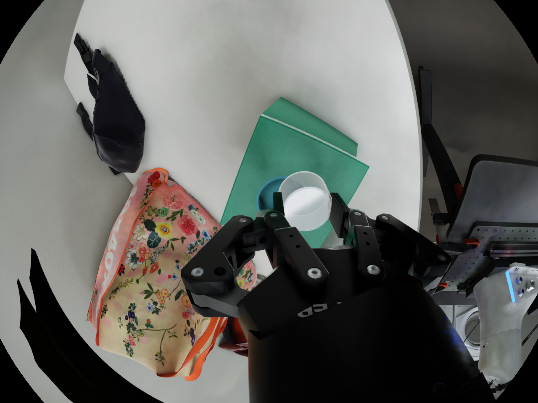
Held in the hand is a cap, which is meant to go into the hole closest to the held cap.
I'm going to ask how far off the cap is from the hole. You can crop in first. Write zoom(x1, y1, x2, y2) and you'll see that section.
zoom(210, 120, 380, 290)
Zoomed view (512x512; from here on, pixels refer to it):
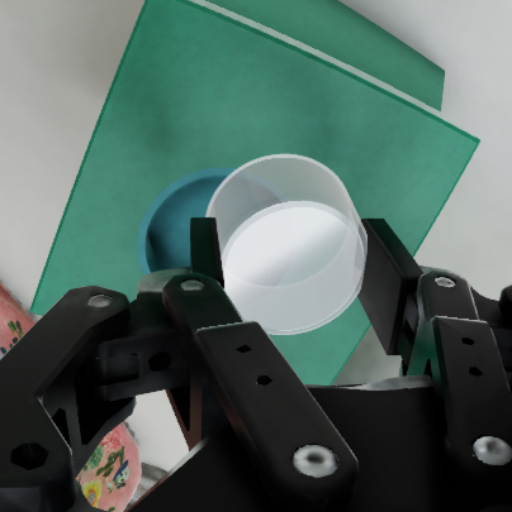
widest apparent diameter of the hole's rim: 150 px
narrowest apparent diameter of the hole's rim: 134 px
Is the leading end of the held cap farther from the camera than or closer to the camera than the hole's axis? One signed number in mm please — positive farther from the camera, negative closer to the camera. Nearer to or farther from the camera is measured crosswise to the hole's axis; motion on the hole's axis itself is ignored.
-5
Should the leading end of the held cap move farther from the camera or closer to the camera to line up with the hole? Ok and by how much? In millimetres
farther, 5 mm
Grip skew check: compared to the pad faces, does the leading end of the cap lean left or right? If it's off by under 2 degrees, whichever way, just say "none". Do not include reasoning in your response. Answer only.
none
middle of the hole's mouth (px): (220, 247)
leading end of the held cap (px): (279, 224)
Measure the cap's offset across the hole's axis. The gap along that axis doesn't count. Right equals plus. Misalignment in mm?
19 mm
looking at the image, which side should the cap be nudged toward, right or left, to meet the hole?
left
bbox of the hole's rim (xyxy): [145, 175, 295, 311]
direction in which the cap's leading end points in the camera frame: [0.00, -0.49, 0.87]
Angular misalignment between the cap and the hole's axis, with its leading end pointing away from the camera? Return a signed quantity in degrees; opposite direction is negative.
-2.9
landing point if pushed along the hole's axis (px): (277, 219)
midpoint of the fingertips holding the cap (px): (286, 248)
